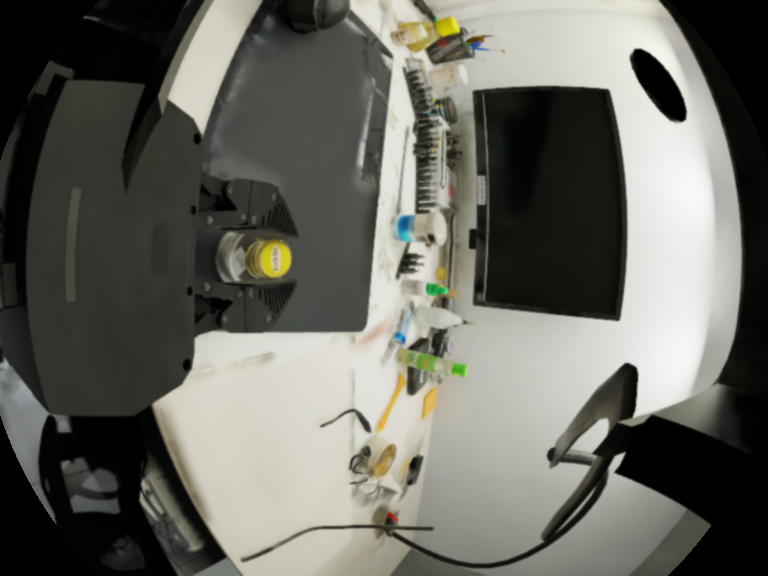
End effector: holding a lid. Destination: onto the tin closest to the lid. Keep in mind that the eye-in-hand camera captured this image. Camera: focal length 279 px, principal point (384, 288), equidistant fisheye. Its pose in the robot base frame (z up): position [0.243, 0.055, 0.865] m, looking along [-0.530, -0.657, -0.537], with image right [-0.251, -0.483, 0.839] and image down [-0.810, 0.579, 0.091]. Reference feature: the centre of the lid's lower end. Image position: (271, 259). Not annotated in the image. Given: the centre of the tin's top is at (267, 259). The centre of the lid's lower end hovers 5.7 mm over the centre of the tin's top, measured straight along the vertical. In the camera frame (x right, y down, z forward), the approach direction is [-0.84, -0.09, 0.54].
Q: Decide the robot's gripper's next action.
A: Tilt the lid's tail end 10° away from the camera, pivoting on its leading end. Move the lid 1 mm down in the image. Then push it straight on.

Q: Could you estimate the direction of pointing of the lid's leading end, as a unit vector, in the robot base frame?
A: [-0.11, -0.14, -0.98]

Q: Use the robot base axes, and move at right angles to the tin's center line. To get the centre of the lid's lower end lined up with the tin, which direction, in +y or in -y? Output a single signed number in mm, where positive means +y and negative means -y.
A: 1
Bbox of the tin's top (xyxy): [253, 242, 280, 276]
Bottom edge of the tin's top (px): (266, 276)
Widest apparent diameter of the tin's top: 34 px
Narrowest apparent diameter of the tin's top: 27 px
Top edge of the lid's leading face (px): (272, 239)
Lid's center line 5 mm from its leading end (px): (274, 259)
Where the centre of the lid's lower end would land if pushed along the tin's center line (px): (267, 259)
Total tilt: 10°
